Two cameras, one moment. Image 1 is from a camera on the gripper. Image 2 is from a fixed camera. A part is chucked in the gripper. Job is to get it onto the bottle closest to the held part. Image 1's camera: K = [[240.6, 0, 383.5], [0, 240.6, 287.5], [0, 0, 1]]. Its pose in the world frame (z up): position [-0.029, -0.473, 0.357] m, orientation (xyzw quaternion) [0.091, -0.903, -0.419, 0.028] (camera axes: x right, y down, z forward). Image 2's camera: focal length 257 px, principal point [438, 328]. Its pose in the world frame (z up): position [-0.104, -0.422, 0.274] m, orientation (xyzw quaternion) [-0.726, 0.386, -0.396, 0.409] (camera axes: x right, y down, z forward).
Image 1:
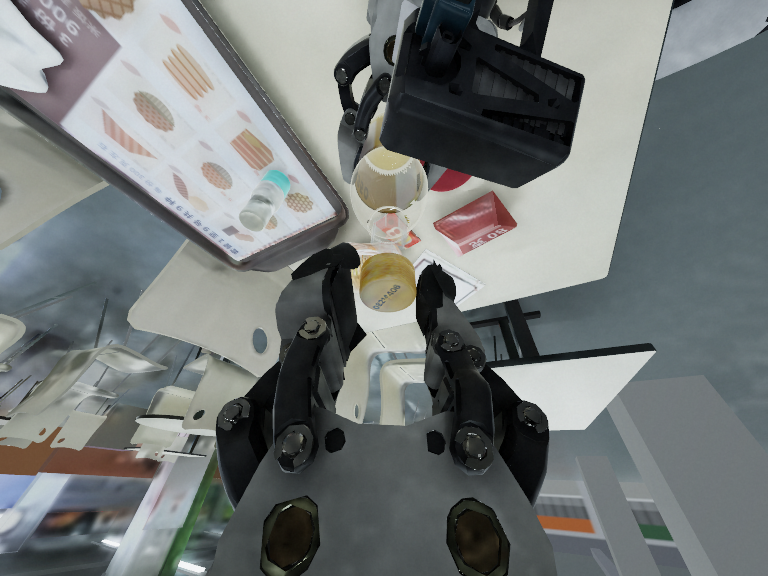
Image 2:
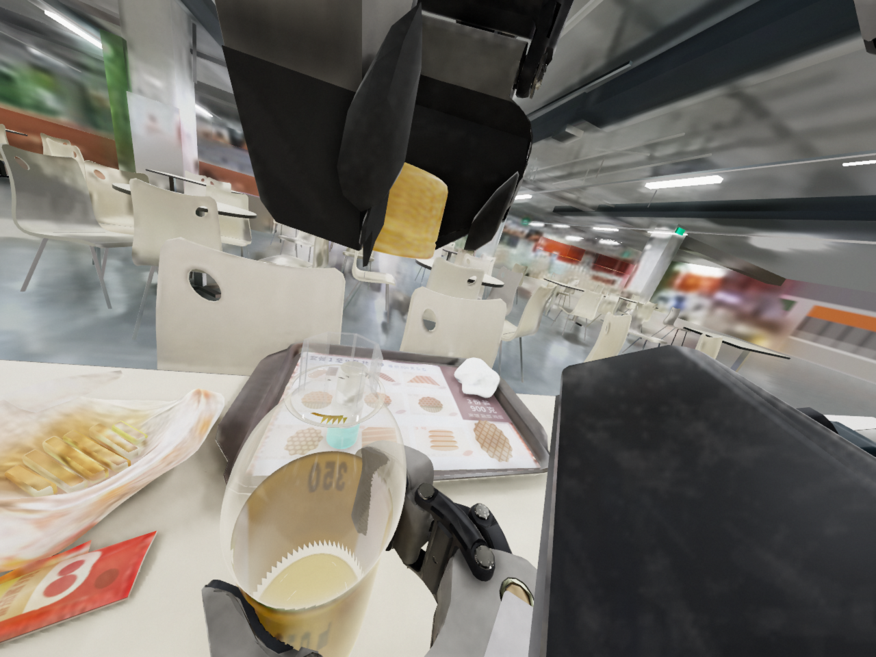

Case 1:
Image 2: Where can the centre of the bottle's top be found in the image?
[344, 348]
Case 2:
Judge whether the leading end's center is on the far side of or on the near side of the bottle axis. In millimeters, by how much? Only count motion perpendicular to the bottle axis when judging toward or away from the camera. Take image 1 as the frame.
near side, 4.4 mm
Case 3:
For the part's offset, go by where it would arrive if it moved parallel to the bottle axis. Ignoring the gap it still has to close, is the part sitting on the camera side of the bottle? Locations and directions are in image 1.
Yes
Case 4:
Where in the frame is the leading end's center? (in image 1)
[387, 272]
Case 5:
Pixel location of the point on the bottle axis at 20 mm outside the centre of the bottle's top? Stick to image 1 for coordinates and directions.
[388, 262]
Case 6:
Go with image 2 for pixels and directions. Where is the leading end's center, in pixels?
[377, 242]
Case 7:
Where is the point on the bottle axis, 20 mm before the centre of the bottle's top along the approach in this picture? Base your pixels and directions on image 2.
[354, 284]
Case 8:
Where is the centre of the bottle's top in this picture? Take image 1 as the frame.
[388, 240]
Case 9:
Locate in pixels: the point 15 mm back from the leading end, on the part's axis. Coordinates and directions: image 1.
[387, 294]
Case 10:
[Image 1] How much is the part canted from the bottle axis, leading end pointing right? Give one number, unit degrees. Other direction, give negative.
-1
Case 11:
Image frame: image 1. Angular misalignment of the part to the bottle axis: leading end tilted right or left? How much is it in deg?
left, 1°
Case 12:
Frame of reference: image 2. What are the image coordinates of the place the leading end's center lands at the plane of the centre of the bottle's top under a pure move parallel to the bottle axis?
[358, 353]
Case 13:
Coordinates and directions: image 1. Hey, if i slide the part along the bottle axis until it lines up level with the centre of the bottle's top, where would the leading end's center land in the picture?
[388, 235]
